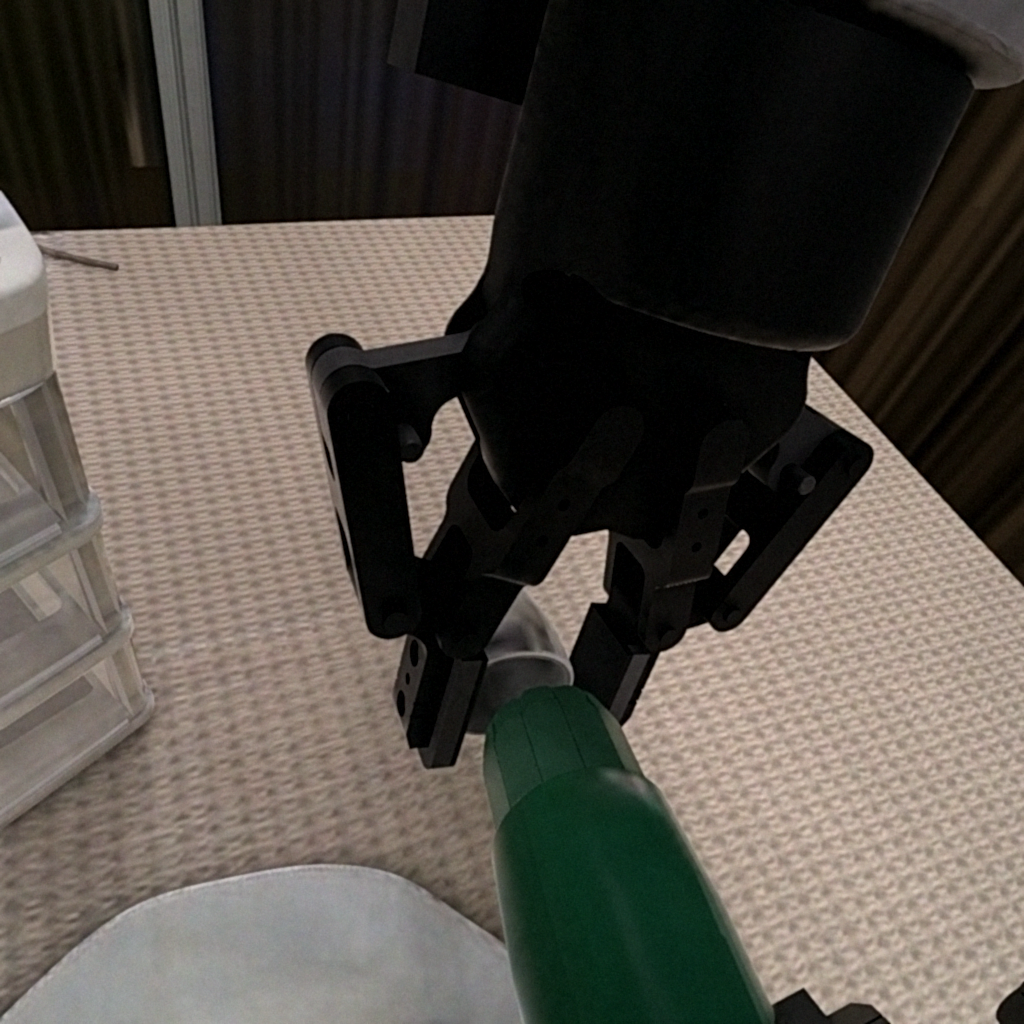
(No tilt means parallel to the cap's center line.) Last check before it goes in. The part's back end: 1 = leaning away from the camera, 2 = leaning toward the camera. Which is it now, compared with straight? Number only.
2

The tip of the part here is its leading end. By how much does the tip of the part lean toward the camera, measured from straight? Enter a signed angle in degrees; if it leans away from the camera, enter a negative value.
-21°

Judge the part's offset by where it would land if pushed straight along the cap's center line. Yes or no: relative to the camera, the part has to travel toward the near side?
No

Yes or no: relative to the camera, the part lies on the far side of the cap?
No

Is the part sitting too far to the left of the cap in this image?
No

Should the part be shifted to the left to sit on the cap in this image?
Yes
